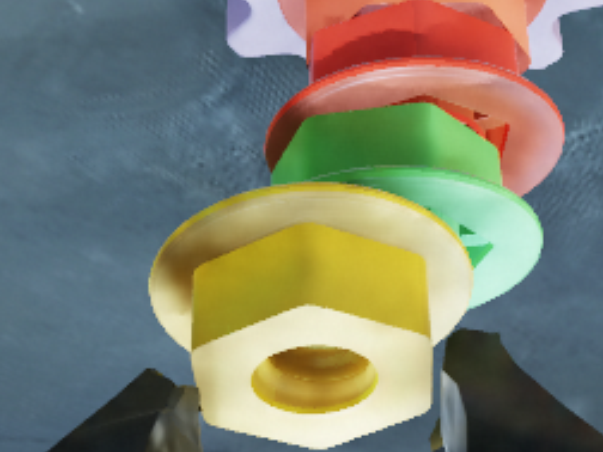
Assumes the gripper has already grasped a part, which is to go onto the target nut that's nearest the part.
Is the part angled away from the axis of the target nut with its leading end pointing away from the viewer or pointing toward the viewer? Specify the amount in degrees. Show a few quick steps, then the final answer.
Leading end at [312, 280]
10 mm back along its center line: [314, 359]
If it were straight, that would be at [314, 367]
The difference has a component of 6.3 px toward the viewer
At about 3.97 px/mm, that's 6.3 / 3.97 = 1.6 mm
Its tail end leans asin(1.6 / 10) = 9° that way, so its leading end points away from the viewer
Answer: 9° away

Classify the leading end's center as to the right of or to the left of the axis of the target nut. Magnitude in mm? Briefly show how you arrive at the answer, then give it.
Leading end at [312, 280], target nut at [389, 260]
Gap along the axis ≈ 4.1 mm
Pushed straight on, it lands at [311, 246]
Its miss has a component of 76.6 px to the left
Scale that way ≈ 9.07 px/mm
Offset = 76.6 / 9.07 = 8.4 mm
Answer: 8.4 mm left

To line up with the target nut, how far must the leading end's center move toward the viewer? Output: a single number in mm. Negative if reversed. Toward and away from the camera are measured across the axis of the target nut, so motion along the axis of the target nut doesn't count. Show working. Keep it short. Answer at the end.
Leading end at [312, 280], target nut at [389, 260]
Gap along the axis ≈ 4.1 mm
Pushed straight on, it lands at [311, 246]
Its miss has a component of 16.4 px toward the viewer
Scale that way ≈ 4.28 px/mm
Offset = 16.4 / 4.28 = 3.8 mm
Answer: -3.8

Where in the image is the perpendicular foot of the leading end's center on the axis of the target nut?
[390, 293]
